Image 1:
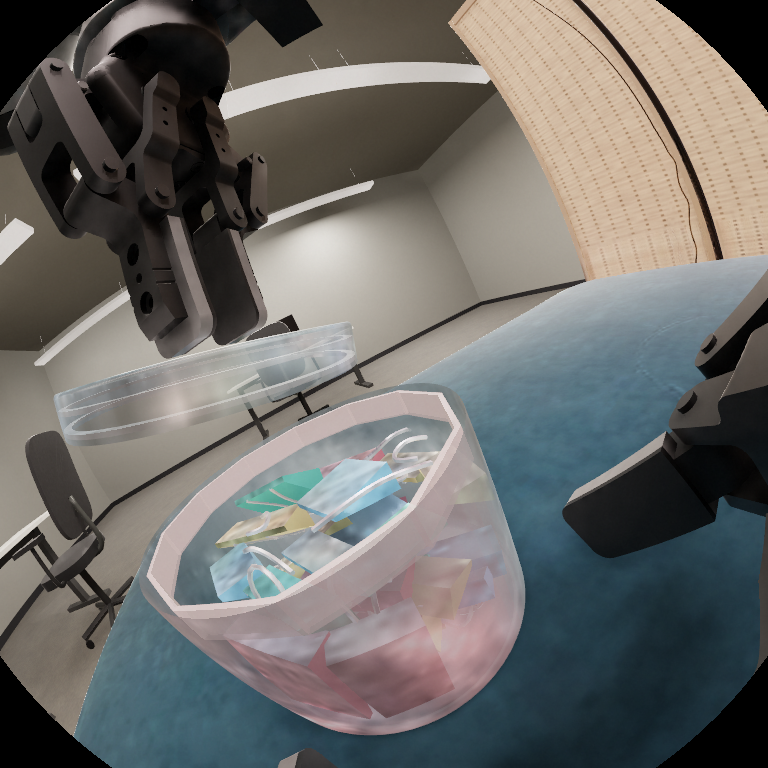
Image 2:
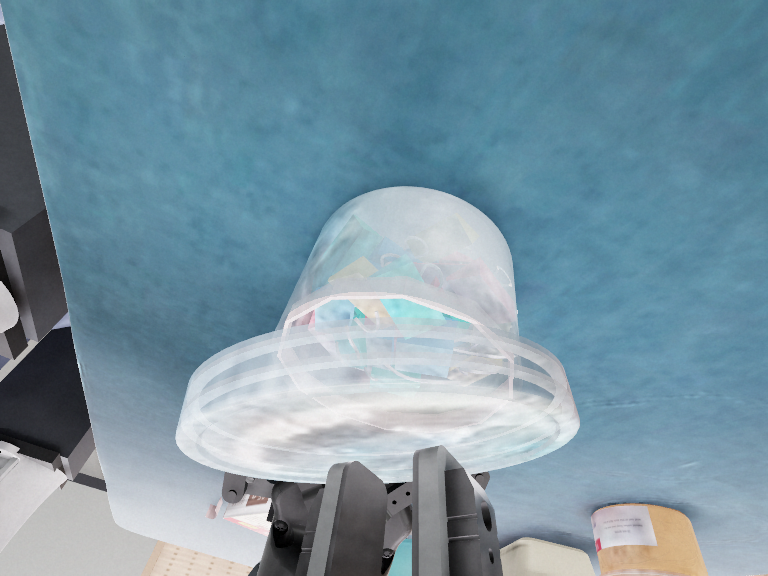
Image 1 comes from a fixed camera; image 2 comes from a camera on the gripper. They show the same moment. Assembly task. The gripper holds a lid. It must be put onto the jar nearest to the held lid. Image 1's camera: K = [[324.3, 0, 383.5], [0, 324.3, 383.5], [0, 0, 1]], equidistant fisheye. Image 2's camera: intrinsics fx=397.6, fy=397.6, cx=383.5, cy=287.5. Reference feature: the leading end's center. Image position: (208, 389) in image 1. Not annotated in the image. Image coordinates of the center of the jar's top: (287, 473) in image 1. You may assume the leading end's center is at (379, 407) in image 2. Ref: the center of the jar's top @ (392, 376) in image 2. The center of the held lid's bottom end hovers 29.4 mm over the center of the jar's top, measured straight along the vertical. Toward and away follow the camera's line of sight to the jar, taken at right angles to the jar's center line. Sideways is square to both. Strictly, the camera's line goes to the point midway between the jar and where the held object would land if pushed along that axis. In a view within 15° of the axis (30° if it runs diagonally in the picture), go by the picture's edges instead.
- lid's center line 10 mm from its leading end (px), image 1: (202, 360)
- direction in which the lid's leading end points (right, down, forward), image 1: [0.16, 0.97, 0.21]
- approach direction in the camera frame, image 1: [0.42, 0.88, 0.22]
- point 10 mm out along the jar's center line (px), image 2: (388, 399)
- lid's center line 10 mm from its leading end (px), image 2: (380, 443)
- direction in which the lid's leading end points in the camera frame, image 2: [-0.04, -0.82, 0.57]
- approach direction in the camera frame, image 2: [0.17, -0.70, 0.70]
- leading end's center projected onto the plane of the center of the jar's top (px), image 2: (394, 328)
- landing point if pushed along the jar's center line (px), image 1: (251, 464)
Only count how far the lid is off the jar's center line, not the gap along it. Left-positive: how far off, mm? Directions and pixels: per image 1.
7.9 mm
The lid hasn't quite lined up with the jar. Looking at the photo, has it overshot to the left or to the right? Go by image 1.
It has overshot to the left.
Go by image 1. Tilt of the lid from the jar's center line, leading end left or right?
left
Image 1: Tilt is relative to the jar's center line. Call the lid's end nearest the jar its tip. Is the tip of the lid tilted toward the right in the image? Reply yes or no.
no
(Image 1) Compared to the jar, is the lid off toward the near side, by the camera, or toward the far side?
Toward the far side, 29.0 mm.
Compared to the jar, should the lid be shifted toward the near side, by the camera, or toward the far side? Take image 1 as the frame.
Toward the near side, 29.0 mm.
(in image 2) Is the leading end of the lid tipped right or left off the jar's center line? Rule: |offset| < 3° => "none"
left
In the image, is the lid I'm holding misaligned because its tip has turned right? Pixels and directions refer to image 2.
No
